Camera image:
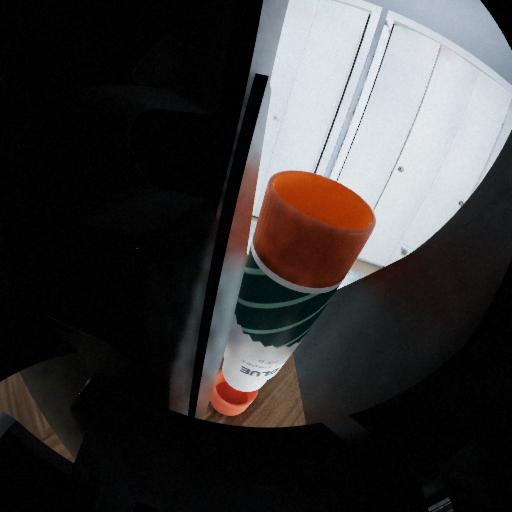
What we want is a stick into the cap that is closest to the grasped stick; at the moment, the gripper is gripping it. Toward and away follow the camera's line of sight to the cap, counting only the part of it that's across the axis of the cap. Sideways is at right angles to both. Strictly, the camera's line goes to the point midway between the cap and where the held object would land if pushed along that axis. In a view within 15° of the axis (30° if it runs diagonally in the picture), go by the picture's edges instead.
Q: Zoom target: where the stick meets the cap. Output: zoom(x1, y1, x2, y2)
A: zoom(160, 190, 380, 410)
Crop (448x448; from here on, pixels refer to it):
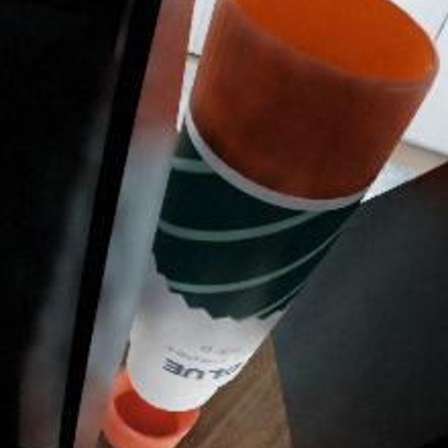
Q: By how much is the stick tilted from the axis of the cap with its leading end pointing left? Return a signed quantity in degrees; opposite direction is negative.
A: -0.7
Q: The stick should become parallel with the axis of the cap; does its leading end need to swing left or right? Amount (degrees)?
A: left, 0.7 degrees
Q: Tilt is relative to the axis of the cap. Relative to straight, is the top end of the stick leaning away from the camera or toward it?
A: It leans 2.9 degrees toward the camera.
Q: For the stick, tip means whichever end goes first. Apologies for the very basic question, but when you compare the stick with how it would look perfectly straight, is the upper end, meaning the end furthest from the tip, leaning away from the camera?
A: No
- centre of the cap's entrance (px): [155, 398]
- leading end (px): [174, 366]
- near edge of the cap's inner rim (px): [136, 432]
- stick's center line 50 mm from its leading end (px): [227, 258]
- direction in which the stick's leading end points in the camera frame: [-0.21, 0.73, 0.65]
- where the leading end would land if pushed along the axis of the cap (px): [156, 398]
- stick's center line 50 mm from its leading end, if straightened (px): [235, 249]
